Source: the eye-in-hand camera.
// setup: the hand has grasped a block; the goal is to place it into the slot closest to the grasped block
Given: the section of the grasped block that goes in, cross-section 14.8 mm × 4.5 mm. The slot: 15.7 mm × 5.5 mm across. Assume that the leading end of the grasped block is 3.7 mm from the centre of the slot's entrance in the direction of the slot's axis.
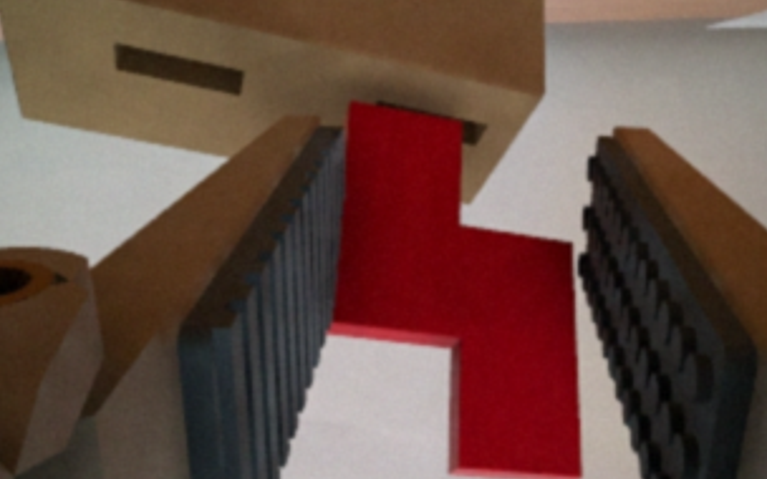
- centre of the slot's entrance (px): x=428, y=124
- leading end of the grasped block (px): x=403, y=119
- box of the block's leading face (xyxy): [344, 99, 463, 138]
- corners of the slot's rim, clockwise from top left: x=377, y=100, x=488, y=125, x=475, y=146, x=368, y=123
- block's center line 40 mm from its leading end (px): x=387, y=423
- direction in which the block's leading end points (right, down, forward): [0.02, -0.91, 0.41]
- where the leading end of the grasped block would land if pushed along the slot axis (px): x=405, y=96
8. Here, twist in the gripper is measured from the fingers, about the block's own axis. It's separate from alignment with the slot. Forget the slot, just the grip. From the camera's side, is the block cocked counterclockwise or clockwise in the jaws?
clockwise
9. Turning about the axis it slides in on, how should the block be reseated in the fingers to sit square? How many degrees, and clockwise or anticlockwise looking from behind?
16 degrees anticlockwise
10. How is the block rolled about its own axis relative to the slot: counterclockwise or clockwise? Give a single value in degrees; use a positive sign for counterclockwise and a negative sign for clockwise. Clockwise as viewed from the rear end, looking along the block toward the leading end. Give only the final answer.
1
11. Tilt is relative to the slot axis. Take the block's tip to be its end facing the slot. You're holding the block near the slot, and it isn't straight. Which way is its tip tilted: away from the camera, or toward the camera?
toward
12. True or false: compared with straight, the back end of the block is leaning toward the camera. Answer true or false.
false
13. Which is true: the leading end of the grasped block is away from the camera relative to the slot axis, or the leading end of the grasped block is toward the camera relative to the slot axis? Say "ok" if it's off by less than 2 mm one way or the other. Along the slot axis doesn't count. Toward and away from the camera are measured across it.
toward
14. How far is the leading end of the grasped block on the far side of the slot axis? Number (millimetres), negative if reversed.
-5.8
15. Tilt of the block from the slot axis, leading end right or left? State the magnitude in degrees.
left, 1 deg
